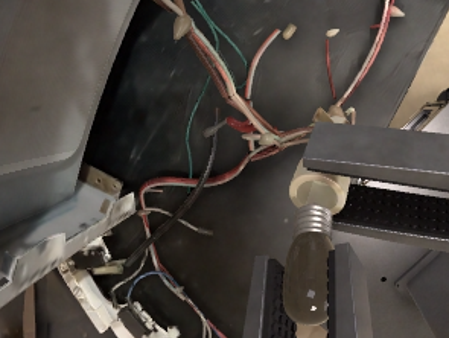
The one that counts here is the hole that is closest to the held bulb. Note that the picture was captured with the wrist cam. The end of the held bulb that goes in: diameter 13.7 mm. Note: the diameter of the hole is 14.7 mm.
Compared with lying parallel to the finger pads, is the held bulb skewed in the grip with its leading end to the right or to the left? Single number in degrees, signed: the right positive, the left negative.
0
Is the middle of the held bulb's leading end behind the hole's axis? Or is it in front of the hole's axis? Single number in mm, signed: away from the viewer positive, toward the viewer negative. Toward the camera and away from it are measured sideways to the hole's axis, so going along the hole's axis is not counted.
1.9
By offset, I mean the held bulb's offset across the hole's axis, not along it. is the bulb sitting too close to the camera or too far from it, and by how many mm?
too far from the camera, 1.9 mm
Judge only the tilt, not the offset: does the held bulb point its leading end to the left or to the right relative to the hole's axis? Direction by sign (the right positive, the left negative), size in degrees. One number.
-12
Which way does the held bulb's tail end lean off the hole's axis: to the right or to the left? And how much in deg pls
right, 12°
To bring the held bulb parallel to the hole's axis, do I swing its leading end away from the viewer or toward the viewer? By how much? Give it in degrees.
away, 5°
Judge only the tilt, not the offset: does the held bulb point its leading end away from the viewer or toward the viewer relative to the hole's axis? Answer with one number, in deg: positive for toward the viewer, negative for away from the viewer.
5
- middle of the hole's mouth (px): (316, 197)
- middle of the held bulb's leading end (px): (313, 205)
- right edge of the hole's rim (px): (336, 203)
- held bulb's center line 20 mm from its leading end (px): (311, 251)
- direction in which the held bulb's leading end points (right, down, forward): [0.05, -0.71, 0.70]
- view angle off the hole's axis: 45°
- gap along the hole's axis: 2.4 mm
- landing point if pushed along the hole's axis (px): (315, 200)
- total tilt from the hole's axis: 13°
